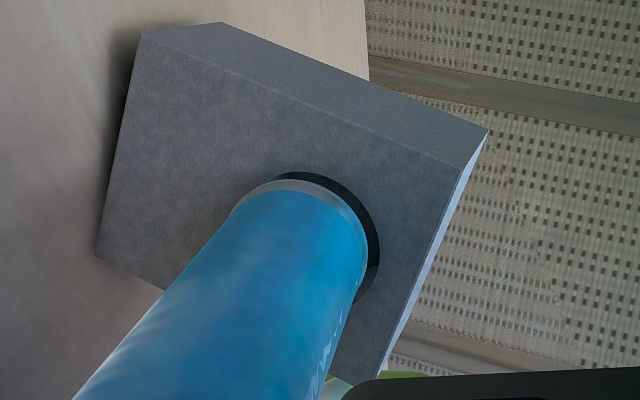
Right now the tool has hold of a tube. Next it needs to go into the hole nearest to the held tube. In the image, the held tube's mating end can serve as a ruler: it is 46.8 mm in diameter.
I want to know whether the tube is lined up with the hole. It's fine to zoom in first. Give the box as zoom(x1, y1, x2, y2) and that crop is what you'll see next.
zoom(90, 60, 430, 400)
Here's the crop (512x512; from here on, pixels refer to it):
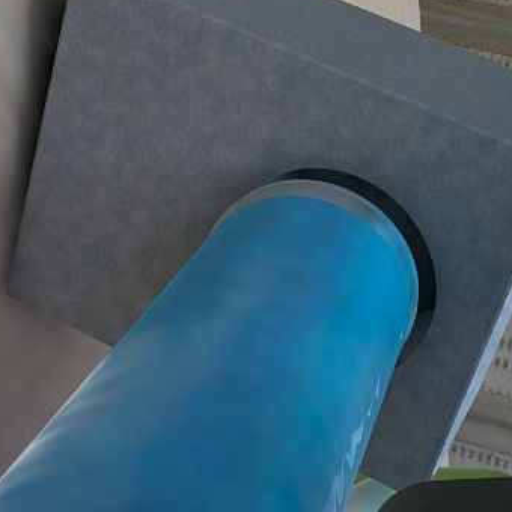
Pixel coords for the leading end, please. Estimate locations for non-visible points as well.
[311, 279]
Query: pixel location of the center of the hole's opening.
[326, 278]
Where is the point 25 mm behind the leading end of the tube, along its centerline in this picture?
[280, 334]
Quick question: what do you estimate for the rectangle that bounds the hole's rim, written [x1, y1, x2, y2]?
[222, 168, 436, 383]
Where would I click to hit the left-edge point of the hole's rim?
[222, 264]
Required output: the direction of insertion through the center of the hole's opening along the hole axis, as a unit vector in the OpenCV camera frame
[0.34, -0.29, 0.90]
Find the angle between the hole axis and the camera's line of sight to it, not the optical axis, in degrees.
30
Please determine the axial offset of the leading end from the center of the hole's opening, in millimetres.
2.9
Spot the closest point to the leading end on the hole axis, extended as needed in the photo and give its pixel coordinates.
[321, 283]
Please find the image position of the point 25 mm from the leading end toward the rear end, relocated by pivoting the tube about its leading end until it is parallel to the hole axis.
[264, 324]
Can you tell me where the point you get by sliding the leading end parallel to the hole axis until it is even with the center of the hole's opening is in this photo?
[317, 275]
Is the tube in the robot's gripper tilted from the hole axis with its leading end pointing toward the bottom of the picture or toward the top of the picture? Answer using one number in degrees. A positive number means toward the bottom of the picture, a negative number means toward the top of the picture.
-4
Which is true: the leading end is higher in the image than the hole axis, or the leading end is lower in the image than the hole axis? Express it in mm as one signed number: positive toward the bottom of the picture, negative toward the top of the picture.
-0.6
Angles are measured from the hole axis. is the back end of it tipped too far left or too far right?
right
